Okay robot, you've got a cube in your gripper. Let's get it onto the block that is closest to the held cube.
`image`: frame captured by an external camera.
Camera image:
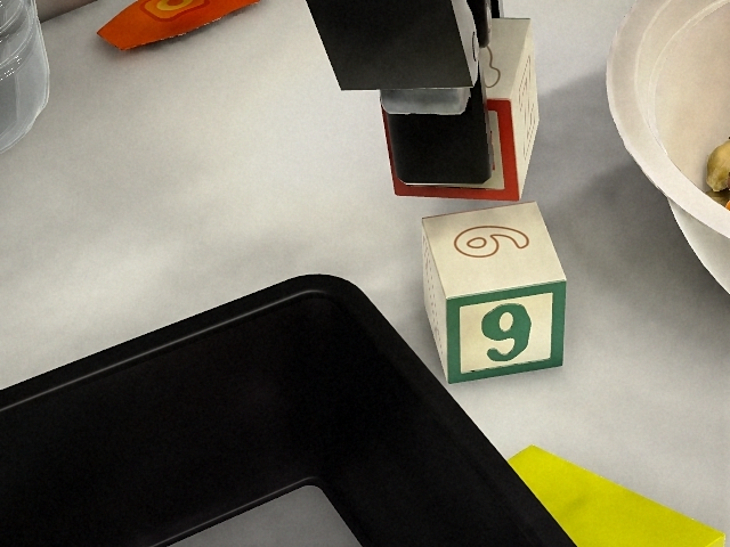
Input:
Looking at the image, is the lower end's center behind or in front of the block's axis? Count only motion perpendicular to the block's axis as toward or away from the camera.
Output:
Behind
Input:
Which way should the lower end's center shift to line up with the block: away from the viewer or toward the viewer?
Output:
Toward
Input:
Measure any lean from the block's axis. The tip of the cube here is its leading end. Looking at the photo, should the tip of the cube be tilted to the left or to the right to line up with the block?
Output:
To the left.
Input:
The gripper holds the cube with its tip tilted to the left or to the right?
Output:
The tip is tilted to the right.
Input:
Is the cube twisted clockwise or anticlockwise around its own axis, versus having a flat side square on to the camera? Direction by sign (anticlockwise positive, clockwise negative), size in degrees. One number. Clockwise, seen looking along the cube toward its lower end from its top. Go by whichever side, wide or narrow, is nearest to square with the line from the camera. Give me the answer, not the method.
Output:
-14.2
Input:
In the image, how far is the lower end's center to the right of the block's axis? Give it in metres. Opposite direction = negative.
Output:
-0.006
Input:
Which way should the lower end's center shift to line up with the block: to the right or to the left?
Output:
Right
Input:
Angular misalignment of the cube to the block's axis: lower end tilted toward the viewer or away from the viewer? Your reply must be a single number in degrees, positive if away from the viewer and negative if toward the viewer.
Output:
0.8
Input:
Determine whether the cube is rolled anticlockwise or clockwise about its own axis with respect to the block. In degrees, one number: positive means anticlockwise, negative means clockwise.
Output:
-22.5
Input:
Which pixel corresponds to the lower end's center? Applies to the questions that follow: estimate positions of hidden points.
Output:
(468, 156)
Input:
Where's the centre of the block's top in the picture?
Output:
(492, 247)
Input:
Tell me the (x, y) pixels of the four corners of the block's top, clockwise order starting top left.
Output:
(419, 216), (536, 199), (568, 280), (445, 299)
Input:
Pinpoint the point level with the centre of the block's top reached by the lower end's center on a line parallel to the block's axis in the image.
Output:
(468, 235)
